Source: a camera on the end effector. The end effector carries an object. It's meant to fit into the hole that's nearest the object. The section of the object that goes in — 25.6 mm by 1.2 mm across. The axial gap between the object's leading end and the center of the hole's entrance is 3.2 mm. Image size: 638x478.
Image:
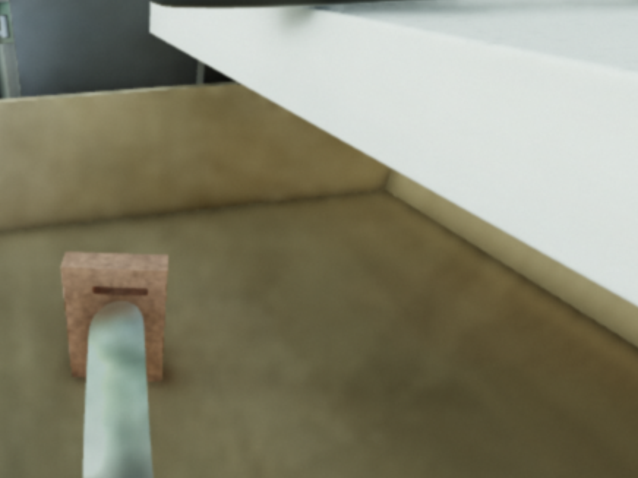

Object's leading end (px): (115, 302)
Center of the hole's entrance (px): (120, 291)
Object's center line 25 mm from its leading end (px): (116, 336)
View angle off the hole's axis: 34°
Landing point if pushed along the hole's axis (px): (116, 298)
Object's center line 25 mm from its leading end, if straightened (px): (110, 331)
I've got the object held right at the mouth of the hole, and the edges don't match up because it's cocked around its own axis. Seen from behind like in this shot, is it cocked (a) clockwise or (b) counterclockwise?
b
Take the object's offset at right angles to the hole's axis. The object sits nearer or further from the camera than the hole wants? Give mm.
Further, 4.9 mm.
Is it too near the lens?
No
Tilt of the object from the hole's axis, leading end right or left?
Left
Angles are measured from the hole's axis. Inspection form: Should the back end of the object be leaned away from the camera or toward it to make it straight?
The back end should be leaned 7° toward the camera.
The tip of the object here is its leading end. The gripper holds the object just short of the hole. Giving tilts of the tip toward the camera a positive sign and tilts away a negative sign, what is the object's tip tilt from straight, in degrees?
+7°
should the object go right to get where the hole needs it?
yes
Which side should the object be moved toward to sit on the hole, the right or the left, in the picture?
right
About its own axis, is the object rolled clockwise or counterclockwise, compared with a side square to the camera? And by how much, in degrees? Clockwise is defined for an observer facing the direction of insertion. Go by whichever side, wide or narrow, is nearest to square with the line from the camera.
15° counterclockwise
